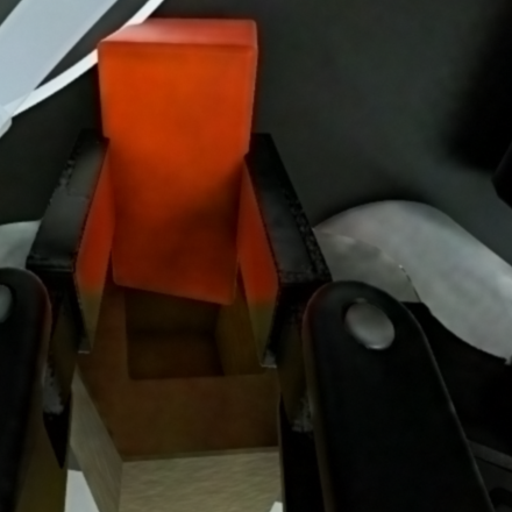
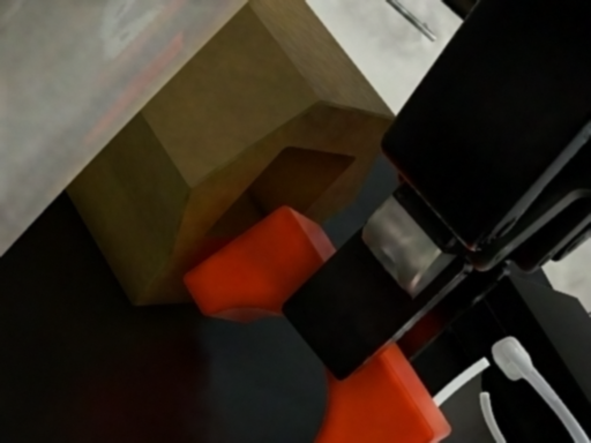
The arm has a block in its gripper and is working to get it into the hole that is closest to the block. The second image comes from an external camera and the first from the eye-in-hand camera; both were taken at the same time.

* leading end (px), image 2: [252, 248]
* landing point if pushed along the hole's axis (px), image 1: [179, 264]
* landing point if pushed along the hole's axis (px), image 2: [243, 235]
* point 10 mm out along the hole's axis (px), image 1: [191, 283]
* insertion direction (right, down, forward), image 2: [-0.52, -0.76, 0.39]
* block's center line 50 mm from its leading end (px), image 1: [184, 79]

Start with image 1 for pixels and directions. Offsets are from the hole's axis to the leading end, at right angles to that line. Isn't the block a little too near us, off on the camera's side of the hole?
No

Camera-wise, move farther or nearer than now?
Nearer

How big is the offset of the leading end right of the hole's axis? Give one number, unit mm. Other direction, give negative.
-3.9

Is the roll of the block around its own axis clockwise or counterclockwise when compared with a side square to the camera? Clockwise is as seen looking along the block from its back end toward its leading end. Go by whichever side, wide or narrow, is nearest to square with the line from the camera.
clockwise
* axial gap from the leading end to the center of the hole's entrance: 4.1 mm
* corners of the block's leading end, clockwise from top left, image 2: [179, 276], [284, 202], [318, 222], [224, 288]
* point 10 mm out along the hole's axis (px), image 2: [304, 227]

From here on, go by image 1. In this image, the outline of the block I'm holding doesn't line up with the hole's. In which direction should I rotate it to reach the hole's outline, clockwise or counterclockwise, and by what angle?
Counterclockwise, 19°.

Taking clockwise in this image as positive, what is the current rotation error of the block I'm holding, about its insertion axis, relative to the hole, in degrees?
+19°
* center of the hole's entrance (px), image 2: [282, 195]

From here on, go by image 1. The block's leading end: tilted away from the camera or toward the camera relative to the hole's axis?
toward

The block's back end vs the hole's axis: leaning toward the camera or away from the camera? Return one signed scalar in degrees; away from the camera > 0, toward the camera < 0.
+3
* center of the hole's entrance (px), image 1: [186, 311]
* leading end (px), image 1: [180, 253]

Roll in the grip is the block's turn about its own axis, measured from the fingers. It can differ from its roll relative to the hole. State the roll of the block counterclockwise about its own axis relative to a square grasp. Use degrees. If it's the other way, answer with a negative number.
-10

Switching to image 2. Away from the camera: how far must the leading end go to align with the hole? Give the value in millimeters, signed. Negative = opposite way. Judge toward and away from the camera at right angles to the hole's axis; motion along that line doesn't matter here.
-6.5

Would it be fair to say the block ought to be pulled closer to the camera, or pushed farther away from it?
pulled
